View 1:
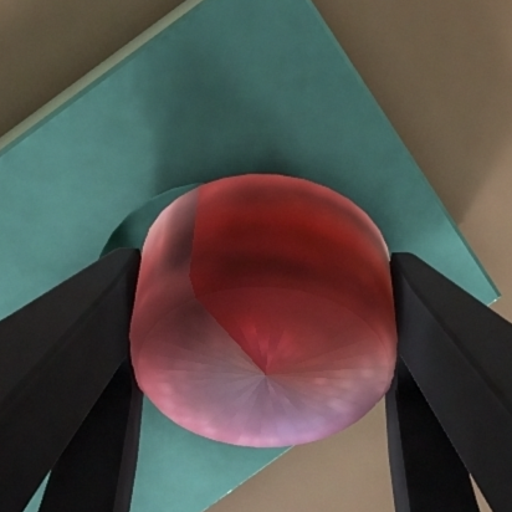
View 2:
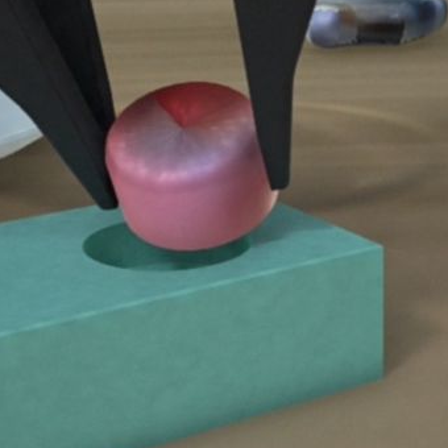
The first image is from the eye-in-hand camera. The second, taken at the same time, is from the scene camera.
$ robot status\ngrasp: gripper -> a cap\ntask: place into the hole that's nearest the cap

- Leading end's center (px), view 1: (268, 273)
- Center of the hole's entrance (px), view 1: (218, 302)
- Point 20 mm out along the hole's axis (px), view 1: (230, 358)
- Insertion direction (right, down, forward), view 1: [-0.23, -0.35, 0.91]
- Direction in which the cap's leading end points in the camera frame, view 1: [-0.07, -0.73, 0.68]
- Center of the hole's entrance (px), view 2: (167, 242)
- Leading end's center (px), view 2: (199, 193)
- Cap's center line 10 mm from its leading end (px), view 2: (190, 155)
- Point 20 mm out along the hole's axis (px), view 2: (163, 144)
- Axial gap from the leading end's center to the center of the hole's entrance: 8.2 mm
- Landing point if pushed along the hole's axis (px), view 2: (201, 232)
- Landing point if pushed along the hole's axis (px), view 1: (261, 255)
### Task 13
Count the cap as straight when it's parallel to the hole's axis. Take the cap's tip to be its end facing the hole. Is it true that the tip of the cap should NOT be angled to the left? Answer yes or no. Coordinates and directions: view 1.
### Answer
no
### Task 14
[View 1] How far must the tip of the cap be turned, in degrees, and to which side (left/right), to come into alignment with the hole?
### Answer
13.1 degrees, left
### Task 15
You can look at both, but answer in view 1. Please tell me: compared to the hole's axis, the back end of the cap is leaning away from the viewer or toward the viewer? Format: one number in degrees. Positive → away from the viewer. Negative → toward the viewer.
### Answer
24.1
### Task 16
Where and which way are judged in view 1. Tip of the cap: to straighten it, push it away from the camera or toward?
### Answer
Away
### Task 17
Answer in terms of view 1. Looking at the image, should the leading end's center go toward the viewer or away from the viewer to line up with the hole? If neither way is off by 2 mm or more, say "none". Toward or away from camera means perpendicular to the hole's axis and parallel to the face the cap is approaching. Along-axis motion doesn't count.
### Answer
Away
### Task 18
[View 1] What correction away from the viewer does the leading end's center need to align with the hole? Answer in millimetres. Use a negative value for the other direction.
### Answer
4.9
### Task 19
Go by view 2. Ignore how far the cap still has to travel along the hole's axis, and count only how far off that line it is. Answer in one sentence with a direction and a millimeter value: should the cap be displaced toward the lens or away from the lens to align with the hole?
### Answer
It should be displaced 5.8 mm toward the lens.
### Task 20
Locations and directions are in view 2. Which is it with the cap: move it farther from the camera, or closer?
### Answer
Move it closer to the camera, 5.8 mm.
